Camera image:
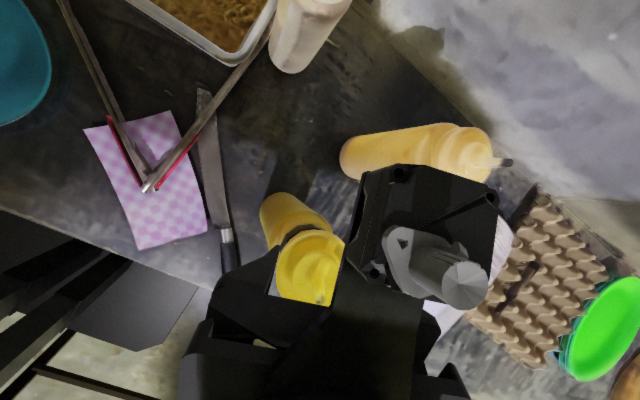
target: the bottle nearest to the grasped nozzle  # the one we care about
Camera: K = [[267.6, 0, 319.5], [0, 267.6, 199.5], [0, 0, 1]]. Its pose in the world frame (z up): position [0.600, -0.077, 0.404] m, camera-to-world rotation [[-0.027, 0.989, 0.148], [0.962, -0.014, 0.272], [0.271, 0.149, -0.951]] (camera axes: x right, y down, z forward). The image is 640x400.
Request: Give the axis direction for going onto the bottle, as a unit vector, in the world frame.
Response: [0.00, 0.00, -1.00]

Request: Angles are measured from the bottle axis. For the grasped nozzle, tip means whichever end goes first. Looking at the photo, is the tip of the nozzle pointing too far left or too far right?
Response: It's pointing too far right.

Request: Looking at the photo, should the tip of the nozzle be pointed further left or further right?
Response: It should be pointed further left.

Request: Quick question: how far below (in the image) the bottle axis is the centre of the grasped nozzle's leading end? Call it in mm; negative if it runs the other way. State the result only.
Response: -4.9

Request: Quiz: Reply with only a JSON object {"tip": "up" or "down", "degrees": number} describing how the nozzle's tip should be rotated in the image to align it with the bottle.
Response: {"tip": "up", "degrees": 4}

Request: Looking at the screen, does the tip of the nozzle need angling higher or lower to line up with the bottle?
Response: Higher

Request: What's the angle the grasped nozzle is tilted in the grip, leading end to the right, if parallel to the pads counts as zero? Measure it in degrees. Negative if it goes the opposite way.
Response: 1

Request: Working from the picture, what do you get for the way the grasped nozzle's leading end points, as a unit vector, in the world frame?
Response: [0.06, 0.18, -0.98]

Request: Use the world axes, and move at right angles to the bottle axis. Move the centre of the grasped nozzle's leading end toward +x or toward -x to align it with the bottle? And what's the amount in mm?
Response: +x, 4.7 mm
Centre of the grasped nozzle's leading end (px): [314, 266]
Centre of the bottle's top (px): [310, 255]
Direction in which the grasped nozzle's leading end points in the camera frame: [-0.09, -0.09, 0.99]
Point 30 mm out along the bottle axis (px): [319, 269]
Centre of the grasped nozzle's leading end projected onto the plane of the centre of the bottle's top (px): [303, 250]
